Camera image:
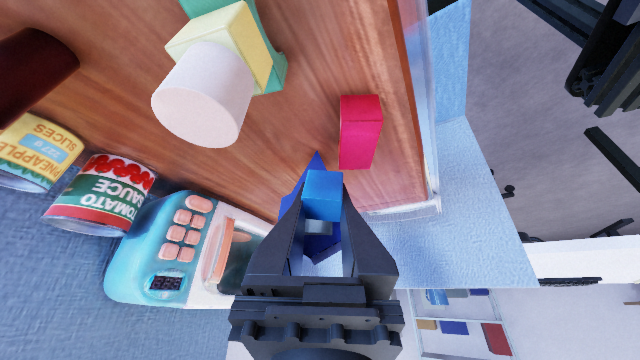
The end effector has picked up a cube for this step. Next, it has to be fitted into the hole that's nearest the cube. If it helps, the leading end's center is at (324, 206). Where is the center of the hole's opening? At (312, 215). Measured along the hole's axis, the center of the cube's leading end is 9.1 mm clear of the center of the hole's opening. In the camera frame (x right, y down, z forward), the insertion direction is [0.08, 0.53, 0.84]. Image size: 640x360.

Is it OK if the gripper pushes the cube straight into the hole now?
Not yet. Swing the cube's rear end 5 degrees left and 9 degrees toward the camera, pivoting on its leading end. Turn it 5 degrees counterclockwise, as seen from its rear end. Move the cube 11 mm left and 2 mm toward the camera. Then push it straight in.

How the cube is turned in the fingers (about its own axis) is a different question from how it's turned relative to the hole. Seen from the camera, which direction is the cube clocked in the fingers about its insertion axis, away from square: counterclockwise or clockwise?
clockwise

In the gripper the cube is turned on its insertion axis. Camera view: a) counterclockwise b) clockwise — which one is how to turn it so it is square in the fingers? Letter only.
a

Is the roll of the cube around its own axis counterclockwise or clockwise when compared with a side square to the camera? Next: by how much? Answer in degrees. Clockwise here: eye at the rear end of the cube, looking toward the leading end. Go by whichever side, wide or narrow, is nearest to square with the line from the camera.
7 degrees clockwise

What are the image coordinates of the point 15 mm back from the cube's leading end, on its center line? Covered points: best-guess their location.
(323, 195)

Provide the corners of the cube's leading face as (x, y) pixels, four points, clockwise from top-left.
(309, 191), (342, 194), (340, 222), (304, 218)

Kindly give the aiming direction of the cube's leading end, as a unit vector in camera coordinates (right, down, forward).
[0.02, 0.68, 0.73]

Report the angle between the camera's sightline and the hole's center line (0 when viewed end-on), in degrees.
23

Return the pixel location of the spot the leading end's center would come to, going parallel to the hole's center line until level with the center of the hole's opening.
(324, 210)
